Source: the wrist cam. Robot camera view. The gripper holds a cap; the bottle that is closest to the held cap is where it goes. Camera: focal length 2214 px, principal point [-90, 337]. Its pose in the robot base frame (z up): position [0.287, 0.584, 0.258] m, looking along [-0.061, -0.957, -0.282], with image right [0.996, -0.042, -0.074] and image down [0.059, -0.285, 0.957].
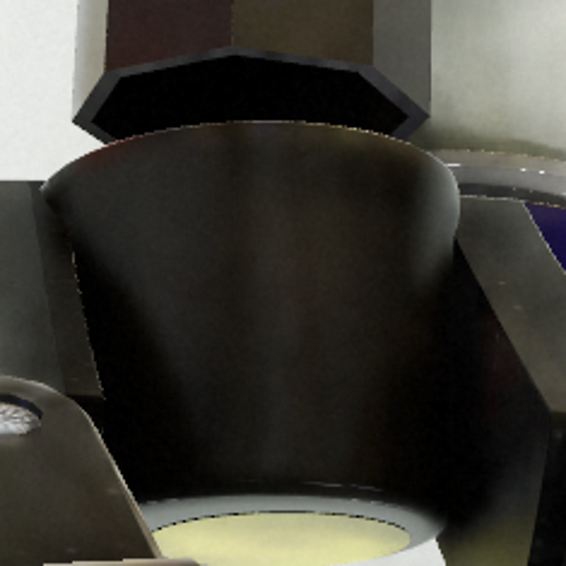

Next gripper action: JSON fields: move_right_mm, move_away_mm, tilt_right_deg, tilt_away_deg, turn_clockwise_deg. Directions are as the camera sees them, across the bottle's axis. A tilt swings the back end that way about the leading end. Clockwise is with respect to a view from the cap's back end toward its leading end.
{"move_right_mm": 0.1, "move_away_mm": -6.5, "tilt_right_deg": -3, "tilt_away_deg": 0, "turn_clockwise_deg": 0}
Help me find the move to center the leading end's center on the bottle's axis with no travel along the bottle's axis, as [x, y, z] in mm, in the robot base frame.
[-0.5, 6.4, 0.0]
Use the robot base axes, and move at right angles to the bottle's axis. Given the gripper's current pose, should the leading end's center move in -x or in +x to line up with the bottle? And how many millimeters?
0.5 mm -x
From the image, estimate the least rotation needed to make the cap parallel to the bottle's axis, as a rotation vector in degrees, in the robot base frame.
[1, -3, 0]
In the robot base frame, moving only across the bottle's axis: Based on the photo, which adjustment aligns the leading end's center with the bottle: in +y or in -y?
+y
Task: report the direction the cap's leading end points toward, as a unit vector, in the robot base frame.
[-0.06, -0.01, -1.00]
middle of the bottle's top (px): [247, 119]
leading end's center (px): [244, 200]
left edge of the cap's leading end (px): [35, 205]
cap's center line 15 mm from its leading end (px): [249, 388]
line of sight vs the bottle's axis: 67.6 deg
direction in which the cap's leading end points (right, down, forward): [0.02, -0.96, 0.30]
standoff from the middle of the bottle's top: 4.0 mm
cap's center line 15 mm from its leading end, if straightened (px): [237, 388]
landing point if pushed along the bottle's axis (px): [245, 151]
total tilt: 3.2 deg
